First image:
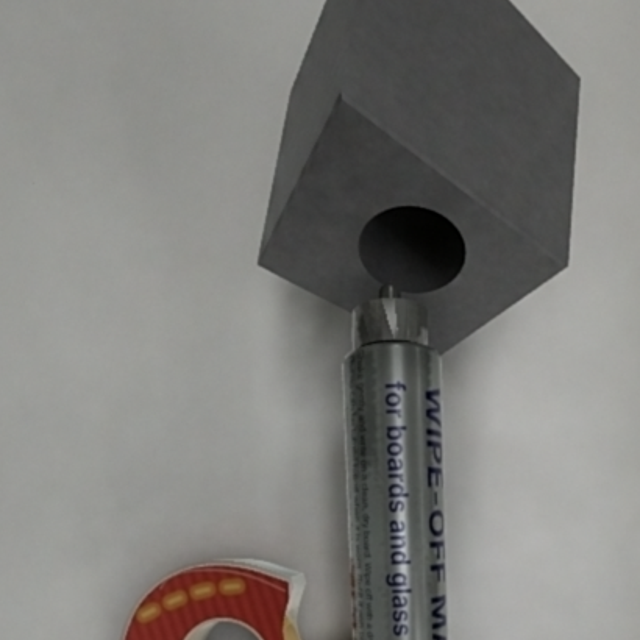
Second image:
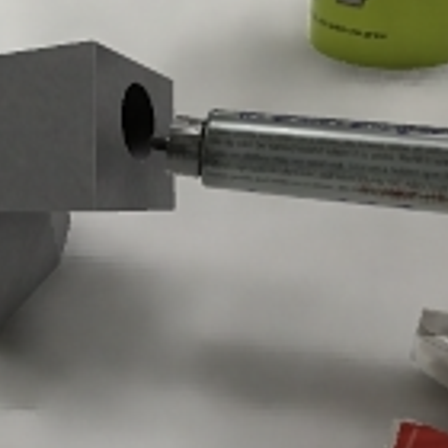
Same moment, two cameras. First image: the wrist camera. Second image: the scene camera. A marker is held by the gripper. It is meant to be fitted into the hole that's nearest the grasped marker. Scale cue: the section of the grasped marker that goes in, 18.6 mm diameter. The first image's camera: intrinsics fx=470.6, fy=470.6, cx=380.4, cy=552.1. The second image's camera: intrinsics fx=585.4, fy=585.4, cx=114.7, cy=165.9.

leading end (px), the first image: (389, 282)
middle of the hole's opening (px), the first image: (411, 254)
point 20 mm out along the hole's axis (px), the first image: (398, 355)
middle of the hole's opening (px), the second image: (139, 122)
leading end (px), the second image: (149, 141)
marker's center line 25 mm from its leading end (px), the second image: (255, 151)
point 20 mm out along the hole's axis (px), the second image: (218, 116)
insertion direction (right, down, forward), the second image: [-0.89, 0.03, 0.46]
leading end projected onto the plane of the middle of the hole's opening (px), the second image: (137, 141)
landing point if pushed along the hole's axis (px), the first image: (391, 268)

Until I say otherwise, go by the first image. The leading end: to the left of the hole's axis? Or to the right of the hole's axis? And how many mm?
3.3 mm left

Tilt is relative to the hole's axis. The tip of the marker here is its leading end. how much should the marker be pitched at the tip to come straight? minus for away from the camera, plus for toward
-13.3°

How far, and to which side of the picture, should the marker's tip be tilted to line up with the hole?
9.8° to the right

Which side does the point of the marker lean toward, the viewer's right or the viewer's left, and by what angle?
The viewer's left, 9.8°

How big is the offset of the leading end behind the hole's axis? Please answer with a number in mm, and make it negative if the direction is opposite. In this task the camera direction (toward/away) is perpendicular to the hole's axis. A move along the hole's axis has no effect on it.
3.9

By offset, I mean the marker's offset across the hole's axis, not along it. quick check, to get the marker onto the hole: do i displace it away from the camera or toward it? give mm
toward the camera, 3.9 mm
